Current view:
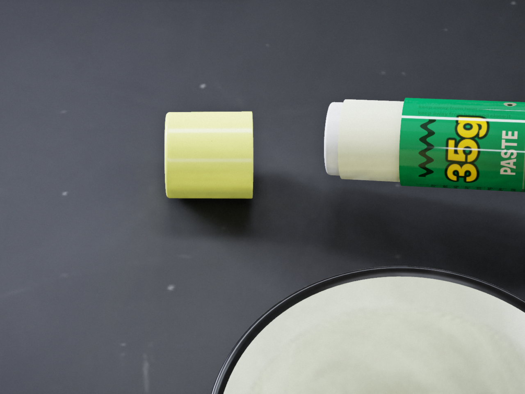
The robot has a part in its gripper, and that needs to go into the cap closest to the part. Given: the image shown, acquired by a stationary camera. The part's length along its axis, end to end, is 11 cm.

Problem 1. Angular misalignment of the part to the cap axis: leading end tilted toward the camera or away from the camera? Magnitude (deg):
Away, 14°
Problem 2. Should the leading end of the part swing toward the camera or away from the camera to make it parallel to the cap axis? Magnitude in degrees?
Toward, 14°
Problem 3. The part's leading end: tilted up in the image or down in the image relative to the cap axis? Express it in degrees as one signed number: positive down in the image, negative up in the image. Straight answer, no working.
-3
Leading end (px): (329, 138)
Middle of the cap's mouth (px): (252, 155)
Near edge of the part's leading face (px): (323, 137)
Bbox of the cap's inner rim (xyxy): [251, 115, 253, 194]
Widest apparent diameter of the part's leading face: 73 px
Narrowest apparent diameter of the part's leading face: 11 px
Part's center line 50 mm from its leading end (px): (478, 145)
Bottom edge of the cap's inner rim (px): (252, 195)
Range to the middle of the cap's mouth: 41.9 cm
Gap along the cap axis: 26.1 mm
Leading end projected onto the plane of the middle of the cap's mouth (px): (252, 138)
